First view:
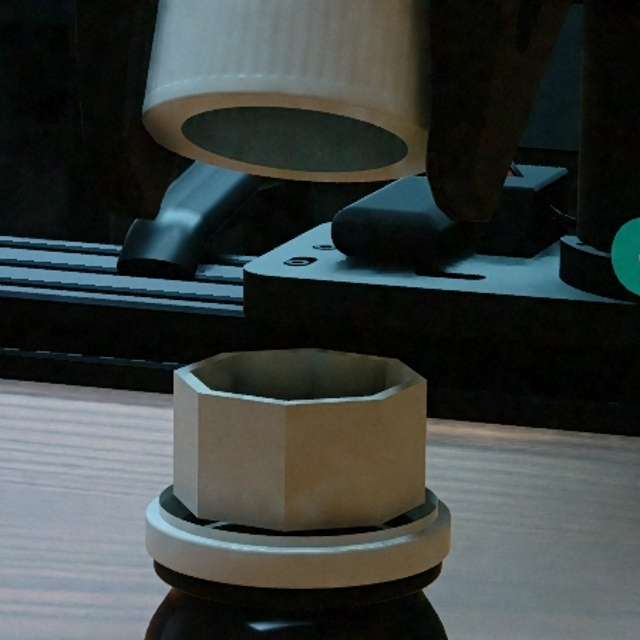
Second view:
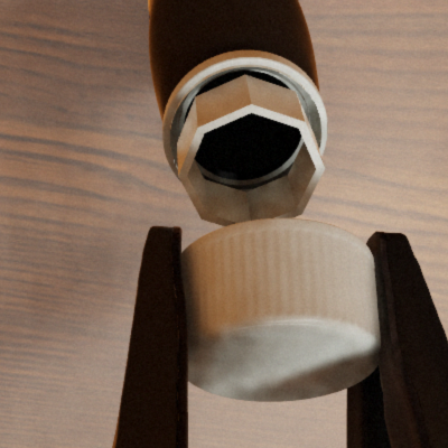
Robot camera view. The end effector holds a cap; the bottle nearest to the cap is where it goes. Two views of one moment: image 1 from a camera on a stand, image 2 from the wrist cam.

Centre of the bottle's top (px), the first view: [300, 375]
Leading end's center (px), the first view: [294, 140]
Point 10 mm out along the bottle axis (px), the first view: [301, 274]
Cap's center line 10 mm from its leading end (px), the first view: [304, 41]
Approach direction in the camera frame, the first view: [-0.03, 0.97, 0.23]
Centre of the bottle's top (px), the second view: [251, 172]
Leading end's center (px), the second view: [272, 271]
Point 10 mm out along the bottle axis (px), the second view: [256, 202]
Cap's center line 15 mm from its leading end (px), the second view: [278, 363]
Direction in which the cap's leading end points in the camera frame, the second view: [0.00, -0.87, 0.50]
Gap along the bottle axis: 22.2 mm
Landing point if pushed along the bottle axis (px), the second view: [259, 197]
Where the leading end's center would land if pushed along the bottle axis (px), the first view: [292, 363]
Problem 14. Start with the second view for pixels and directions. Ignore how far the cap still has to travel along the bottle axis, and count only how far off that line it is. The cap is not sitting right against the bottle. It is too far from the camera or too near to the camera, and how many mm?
Too far from the camera, by 5.0 mm.
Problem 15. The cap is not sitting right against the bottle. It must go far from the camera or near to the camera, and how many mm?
Near to the camera, by 5.0 mm.
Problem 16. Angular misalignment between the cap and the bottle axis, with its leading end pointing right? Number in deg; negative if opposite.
+5.8
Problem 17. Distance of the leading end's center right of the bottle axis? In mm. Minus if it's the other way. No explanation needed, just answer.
+0.5
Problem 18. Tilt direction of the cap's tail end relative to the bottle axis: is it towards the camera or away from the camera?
Away
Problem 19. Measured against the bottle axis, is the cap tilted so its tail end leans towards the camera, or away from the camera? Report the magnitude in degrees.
Away, 25.1°
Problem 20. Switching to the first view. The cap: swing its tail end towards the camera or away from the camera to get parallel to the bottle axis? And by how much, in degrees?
Towards, 25.3°
